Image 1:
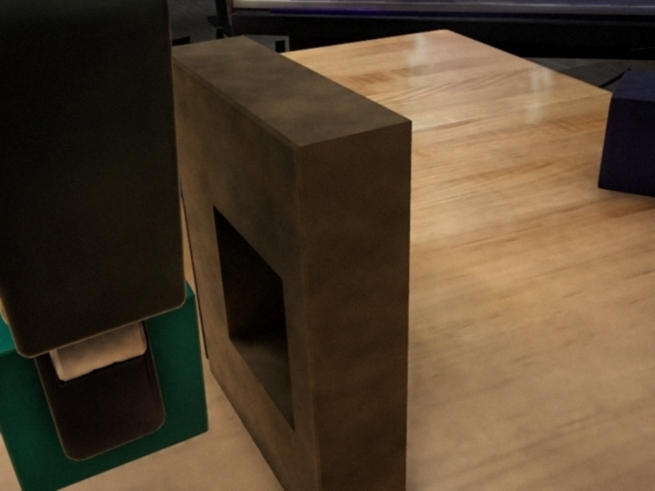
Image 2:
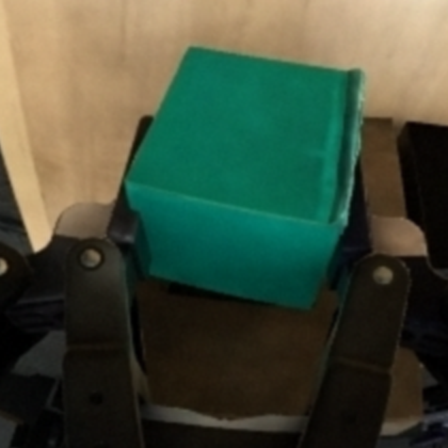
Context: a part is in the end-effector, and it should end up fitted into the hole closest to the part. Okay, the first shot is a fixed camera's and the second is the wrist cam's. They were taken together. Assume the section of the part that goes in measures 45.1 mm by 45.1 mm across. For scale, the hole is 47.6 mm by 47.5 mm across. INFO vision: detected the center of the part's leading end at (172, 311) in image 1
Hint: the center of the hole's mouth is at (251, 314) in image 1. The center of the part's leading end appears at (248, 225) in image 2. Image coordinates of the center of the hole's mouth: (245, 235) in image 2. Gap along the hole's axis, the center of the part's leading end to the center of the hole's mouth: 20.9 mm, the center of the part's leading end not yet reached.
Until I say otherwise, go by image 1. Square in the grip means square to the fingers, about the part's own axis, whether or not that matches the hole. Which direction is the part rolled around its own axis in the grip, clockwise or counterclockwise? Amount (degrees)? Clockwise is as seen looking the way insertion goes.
clockwise, 10°

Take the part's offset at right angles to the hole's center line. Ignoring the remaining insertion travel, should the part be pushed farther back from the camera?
Yes.

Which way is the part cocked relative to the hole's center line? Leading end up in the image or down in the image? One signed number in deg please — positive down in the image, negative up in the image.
0

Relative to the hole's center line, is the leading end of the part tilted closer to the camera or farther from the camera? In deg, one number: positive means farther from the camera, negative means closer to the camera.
1

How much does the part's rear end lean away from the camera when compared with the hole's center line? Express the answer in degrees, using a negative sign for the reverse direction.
-1

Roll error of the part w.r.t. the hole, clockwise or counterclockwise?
clockwise
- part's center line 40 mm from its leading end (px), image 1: (5, 362)
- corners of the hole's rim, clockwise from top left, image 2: (184, 171), (319, 182), (318, 307), (158, 292)
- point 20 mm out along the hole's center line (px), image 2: (249, 203)
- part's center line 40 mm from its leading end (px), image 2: (255, 135)
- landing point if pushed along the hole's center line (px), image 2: (244, 258)
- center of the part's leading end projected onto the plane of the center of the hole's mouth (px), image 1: (248, 288)

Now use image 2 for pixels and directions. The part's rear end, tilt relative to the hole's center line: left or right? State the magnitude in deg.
left, 1°

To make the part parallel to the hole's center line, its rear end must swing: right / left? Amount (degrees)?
right, 1°
